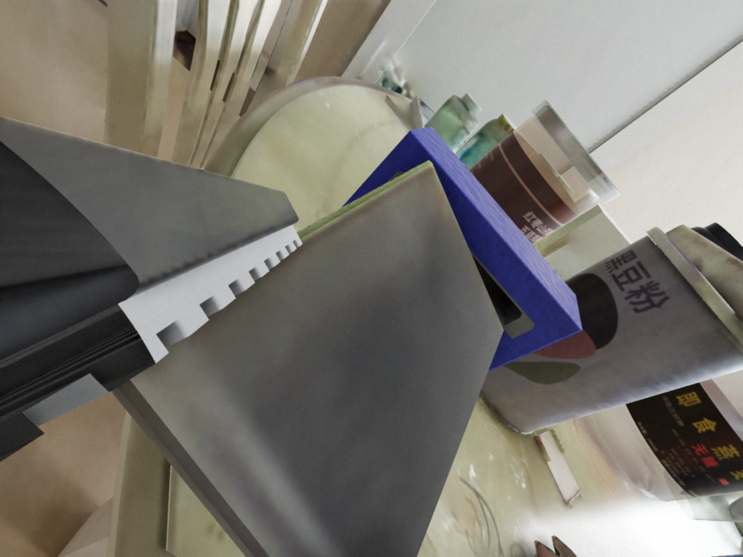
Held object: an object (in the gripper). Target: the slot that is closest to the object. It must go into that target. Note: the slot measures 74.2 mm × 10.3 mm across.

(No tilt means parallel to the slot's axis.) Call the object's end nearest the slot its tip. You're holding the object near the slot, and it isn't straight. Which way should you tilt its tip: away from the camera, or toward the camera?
away

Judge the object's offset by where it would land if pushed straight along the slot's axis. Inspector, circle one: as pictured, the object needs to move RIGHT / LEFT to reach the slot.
Left

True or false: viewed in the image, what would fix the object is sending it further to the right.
False

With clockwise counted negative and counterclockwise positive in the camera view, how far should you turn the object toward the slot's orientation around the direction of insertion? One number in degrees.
+18°

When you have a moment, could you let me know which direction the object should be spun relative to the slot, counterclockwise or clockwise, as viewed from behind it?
Counterclockwise

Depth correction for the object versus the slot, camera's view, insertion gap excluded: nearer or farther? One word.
farther

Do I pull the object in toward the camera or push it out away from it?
Push it out away from the camera, 10.4 mm.

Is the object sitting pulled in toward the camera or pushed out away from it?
Pulled in toward the camera, 10.4 mm.

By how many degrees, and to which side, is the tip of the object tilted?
4° to the right

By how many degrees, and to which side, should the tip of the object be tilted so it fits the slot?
4° to the left
